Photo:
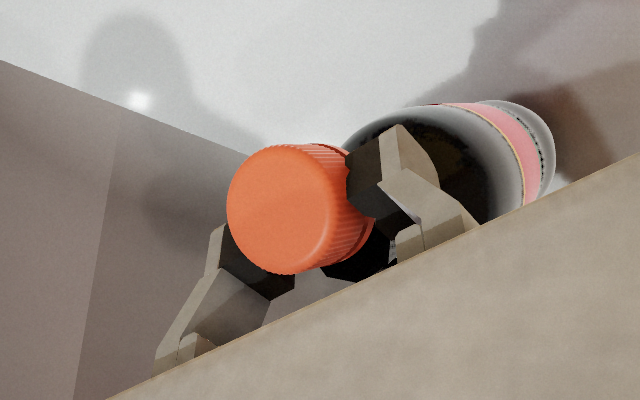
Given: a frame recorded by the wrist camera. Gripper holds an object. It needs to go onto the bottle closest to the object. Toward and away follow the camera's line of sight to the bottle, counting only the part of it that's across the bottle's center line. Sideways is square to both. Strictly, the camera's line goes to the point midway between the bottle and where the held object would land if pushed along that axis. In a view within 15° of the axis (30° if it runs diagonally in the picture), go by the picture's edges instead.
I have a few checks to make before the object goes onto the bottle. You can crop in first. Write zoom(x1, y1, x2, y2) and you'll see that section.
zoom(170, 10, 450, 290)
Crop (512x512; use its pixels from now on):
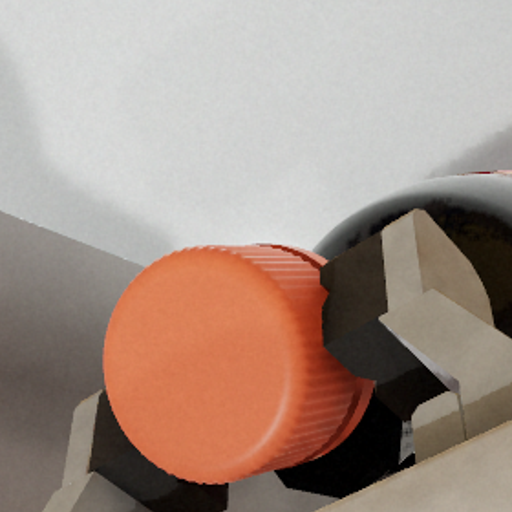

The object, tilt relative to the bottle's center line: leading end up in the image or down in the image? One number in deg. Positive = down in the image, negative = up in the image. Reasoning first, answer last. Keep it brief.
Leading end at [275, 355]
20 mm back along its center line: [201, 365]
If it were straight, that would be at [206, 381]
The difference has a component of 16.8 px up in the image
At about 8.17 px/mm, that's 16.8 / 8.17 = 2.1 mm
Its back end leans asin(2.1 / 20) = 6° that way, so its leading end points down in the image
Answer: 6

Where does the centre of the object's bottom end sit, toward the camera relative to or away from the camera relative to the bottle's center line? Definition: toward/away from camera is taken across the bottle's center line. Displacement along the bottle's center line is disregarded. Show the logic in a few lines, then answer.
Leading end at [275, 355], bottle at [323, 414]
Gap along the axis ≈ 3.1 mm
Pushed straight on, it lands at [285, 351]
Its miss has a component of 8.5 px away from the camera
Scale that way ≈ 6.43 px/mm
Offset = 8.5 / 6.43 = 1.3 mm
Answer: Away

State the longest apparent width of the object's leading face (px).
221 px

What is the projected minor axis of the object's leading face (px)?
195 px

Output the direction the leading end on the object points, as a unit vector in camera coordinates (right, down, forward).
[0.46, -0.06, 0.89]

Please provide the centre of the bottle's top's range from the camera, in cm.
16.2 cm
